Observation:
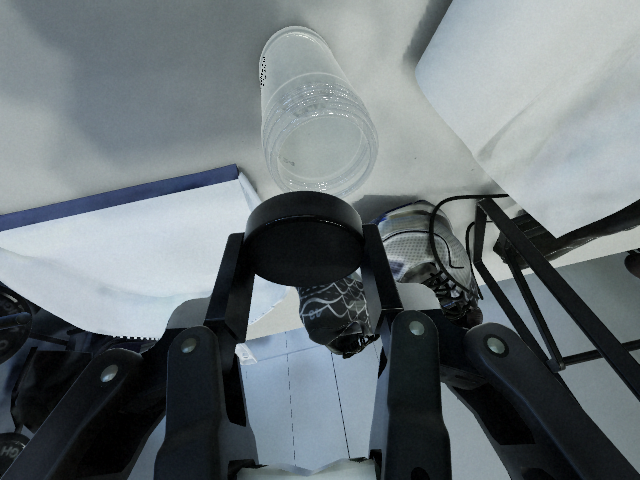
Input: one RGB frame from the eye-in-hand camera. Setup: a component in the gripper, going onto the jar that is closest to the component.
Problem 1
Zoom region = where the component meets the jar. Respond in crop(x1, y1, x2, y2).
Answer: crop(180, 20, 430, 270)
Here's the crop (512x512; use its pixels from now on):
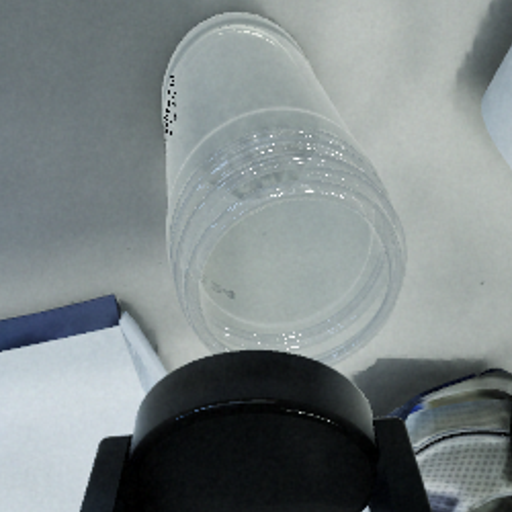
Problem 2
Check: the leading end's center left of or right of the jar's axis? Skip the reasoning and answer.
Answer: Left
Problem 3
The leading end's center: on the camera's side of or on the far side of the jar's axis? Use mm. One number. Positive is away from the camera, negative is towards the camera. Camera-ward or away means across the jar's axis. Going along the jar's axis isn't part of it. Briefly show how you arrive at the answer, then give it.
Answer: Leading end at [256, 439], jar at [296, 298]
Gap along the axis ≈ 13.3 mm
Pushed straight on, it lands at [248, 395]
Its miss has a component of 82.9 px away from the camera
Scale that way ≈ 3.63 px/mm
Offset = 82.9 / 3.63 = 22.8 mm
So: +22.8
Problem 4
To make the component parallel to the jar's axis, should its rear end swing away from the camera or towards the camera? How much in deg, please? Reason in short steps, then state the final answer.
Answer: Leading end at [256, 439]
10 mm back along its center line: [256, 478]
If it were straight, that would be at [262, 477]
The difference has a component of 0.5 px towards the camera
At about 2.87 px/mm, that's 0.5 / 2.87 = 0.2 mm
Its rear end leans asin(0.2 / 10) = 1° that way, so its leading end points away from the camera
So: Away, 1°
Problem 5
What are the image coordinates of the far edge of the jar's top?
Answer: [308, 378]
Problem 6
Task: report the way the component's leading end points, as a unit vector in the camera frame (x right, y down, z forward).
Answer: [-0.05, -0.79, 0.62]
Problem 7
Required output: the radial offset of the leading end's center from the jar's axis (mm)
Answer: 26.9 mm
